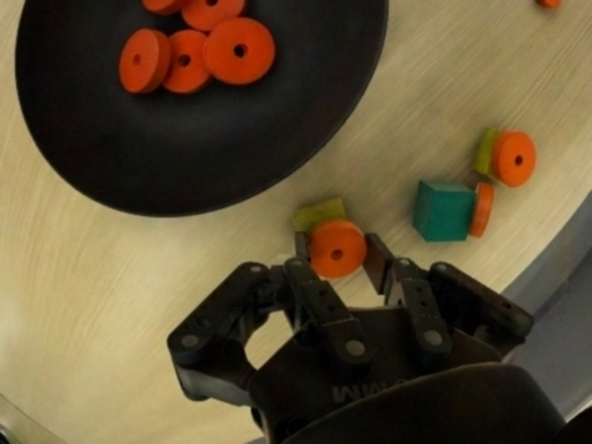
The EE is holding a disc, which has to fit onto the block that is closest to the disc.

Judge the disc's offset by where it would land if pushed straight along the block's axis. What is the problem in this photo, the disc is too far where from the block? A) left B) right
B
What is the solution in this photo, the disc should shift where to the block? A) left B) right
A
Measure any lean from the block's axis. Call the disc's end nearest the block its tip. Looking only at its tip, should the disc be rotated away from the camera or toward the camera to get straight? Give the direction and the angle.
Away from the camera, 5°
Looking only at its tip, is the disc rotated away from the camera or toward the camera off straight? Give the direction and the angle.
Toward the camera, 5°
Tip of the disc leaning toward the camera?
Yes
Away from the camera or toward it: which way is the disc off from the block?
away
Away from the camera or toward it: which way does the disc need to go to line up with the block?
toward
